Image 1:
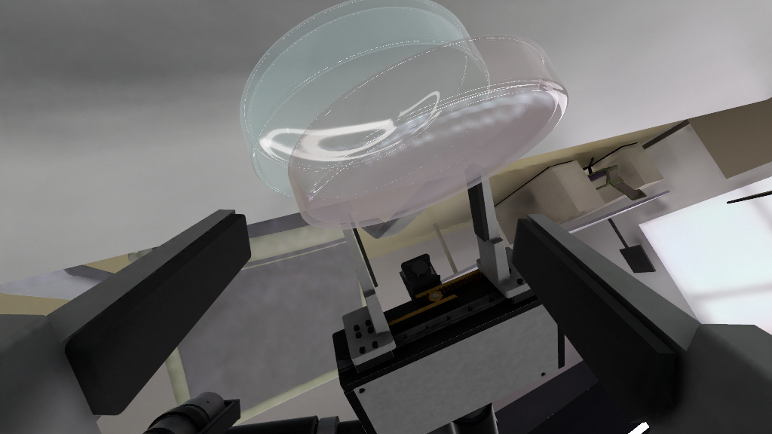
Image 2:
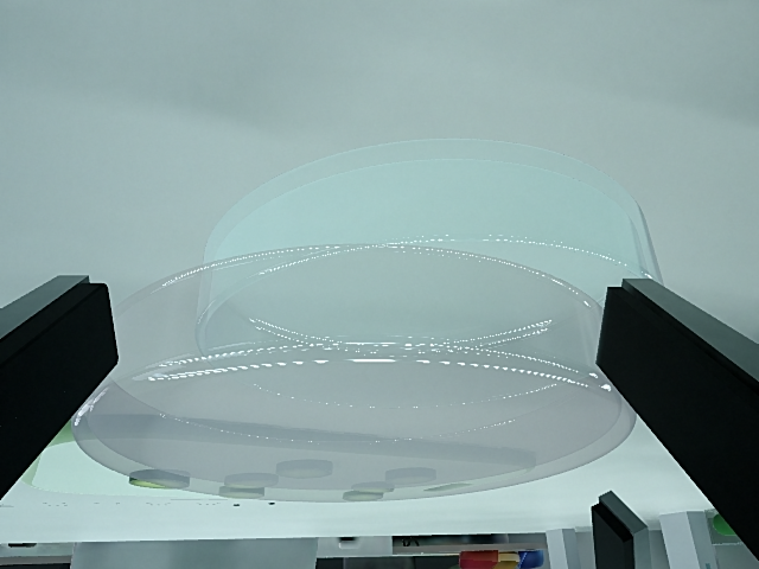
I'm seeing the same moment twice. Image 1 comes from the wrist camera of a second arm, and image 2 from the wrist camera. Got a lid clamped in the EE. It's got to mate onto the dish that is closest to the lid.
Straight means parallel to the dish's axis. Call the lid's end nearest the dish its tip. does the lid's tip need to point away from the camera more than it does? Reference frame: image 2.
no

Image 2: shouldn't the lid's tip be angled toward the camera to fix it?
yes

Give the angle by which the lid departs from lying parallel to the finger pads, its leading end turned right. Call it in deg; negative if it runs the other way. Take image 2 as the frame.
-1
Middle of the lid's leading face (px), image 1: (416, 142)
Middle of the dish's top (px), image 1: (377, 143)
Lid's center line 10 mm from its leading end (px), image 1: (425, 163)
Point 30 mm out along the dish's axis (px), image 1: (404, 208)
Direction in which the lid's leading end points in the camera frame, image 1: [-0.36, -0.91, 0.22]
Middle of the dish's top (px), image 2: (427, 352)
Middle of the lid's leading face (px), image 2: (358, 378)
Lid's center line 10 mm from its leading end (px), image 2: (359, 424)
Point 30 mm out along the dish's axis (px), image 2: (437, 496)
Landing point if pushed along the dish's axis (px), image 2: (358, 354)
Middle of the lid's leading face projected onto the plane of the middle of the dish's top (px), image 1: (411, 131)
